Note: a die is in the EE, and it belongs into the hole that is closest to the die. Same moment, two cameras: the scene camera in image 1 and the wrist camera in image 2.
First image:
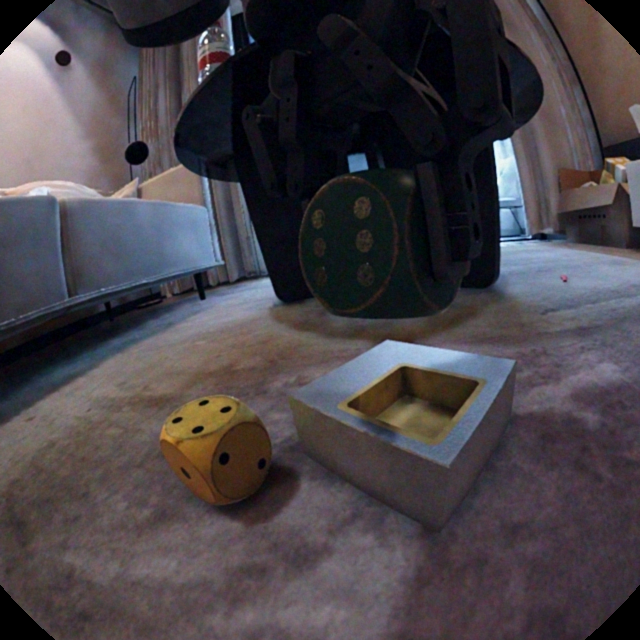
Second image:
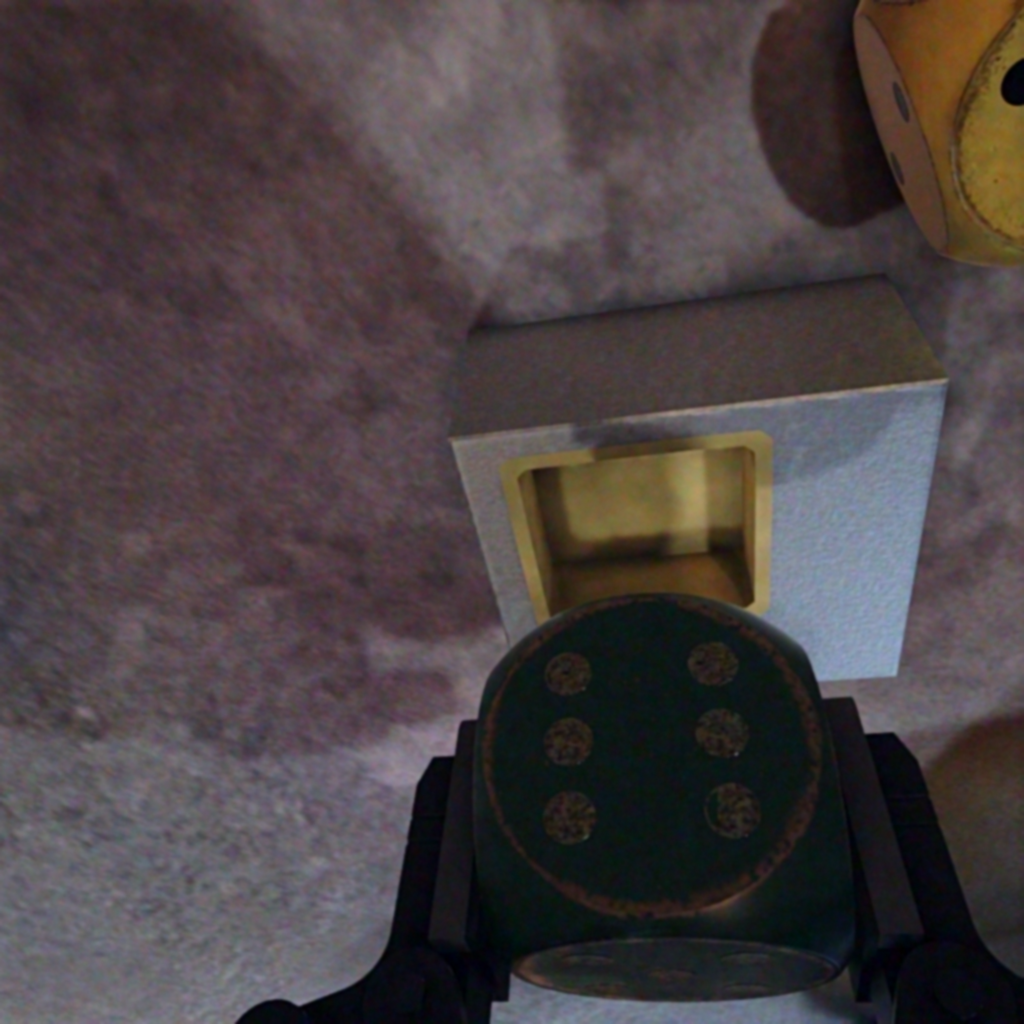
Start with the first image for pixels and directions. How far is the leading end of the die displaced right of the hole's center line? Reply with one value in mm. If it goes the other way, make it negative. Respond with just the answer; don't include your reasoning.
-9.6
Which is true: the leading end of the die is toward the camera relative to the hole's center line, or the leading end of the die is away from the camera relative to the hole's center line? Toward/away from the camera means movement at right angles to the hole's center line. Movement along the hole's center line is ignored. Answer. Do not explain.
Toward
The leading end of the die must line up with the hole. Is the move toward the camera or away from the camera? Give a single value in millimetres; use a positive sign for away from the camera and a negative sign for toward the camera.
14.0
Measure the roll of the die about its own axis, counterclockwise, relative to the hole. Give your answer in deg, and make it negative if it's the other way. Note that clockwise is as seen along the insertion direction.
1
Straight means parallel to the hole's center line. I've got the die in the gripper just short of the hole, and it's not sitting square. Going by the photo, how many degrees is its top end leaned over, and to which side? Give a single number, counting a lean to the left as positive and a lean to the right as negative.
-6°
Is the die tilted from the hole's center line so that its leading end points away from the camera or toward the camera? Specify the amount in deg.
Toward, 8 degrees
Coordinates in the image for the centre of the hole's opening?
[415, 394]
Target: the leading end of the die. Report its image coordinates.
[386, 310]
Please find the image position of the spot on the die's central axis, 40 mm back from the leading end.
[382, 210]
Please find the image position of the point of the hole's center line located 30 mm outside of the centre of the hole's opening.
[412, 338]
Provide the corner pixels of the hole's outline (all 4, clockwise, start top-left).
[343, 405], [402, 364], [481, 381], [434, 440]
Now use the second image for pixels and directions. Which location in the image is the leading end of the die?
[647, 662]
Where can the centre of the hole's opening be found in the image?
[642, 543]
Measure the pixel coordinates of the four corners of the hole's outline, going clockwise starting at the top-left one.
[514, 470], [755, 443], [755, 608], [550, 624]
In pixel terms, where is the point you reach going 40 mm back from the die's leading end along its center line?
[666, 903]
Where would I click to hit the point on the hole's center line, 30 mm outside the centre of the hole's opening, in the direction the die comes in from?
[650, 643]
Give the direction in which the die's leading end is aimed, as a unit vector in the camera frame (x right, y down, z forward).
[0.03, -0.78, 0.62]
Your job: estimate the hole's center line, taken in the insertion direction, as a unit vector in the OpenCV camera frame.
[0.06, -0.66, 0.75]
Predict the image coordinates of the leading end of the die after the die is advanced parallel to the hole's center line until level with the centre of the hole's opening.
[633, 488]
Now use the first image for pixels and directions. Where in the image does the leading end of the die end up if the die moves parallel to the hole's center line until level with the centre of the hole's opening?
[396, 412]
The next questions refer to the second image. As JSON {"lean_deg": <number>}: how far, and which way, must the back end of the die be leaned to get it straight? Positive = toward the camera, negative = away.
{"lean_deg": 10}
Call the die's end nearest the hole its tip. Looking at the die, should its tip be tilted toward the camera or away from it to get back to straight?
away
